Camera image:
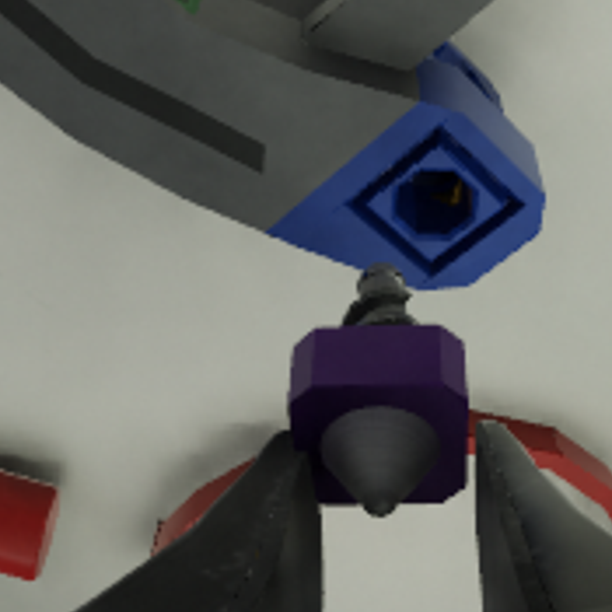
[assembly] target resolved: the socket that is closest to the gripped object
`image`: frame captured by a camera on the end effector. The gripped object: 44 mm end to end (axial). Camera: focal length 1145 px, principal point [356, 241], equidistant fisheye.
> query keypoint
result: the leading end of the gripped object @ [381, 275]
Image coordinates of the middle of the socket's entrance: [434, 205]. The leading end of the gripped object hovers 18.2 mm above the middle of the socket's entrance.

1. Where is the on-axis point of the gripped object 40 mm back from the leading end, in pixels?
[379, 485]
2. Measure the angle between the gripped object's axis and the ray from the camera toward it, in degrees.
37.6°
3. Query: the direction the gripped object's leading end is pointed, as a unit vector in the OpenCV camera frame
[0.02, -0.59, 0.81]
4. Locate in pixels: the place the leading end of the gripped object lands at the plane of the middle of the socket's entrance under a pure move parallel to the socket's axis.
[380, 205]
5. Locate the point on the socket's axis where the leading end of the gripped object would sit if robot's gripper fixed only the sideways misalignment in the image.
[441, 275]
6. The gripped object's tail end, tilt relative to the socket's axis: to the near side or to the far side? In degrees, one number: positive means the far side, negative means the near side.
0.8
